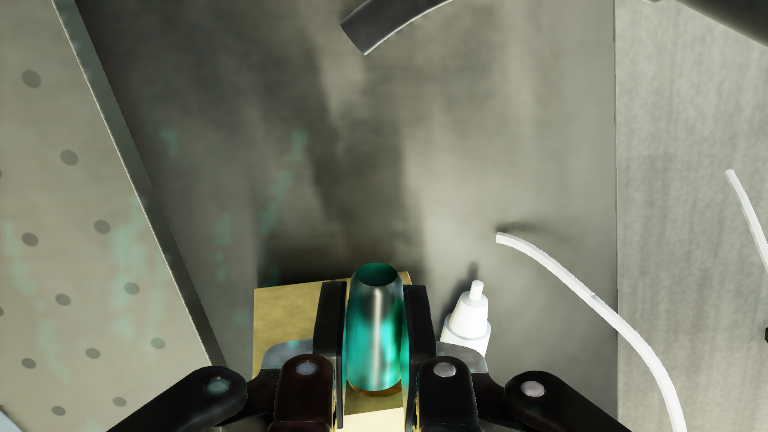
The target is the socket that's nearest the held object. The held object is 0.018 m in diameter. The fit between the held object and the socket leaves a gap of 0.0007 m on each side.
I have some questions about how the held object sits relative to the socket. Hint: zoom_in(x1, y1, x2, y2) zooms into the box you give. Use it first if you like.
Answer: zoom_in(280, 232, 480, 432)
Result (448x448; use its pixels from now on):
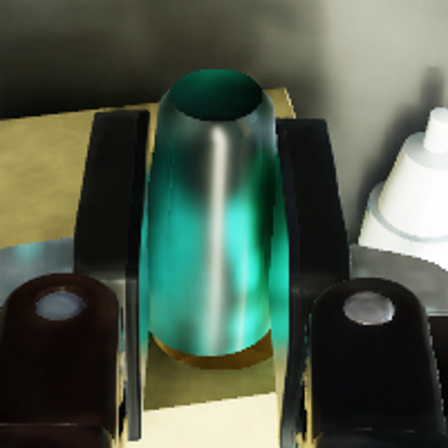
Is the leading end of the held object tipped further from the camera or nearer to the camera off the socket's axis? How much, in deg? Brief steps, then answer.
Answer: If it were straight, the held object would be seen about 47° from end-on
It's seen about 46° from end-on
Its back end leans 47 - 46 = 1° nearer to the camera, so its leading end points further from the camera
Answer: 1° further
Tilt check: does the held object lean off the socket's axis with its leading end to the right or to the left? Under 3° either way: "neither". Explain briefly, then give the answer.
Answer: Leading end at (209, 305)
30 mm back along its center line: (209, 121)
If it were straight, that would be at (201, 120)
The difference has a component of 8.5 px to the right
At about 8.27 px/mm, that's 8.5 / 8.27 = 1.0 mm
Its back end leans asin(1.0 / 30) = 2° that way, so its leading end points to the left
Answer: neither
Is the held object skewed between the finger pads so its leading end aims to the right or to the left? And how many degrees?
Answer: 1° right
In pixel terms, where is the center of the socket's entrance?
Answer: (223, 316)
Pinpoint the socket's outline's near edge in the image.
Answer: (225, 371)
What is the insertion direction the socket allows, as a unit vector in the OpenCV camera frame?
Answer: [0.02, 0.87, 0.50]
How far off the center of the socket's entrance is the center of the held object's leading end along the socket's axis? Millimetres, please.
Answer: 1.9 mm
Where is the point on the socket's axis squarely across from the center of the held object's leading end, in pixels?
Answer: (222, 305)
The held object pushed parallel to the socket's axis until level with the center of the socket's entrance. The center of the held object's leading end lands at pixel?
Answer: (209, 316)
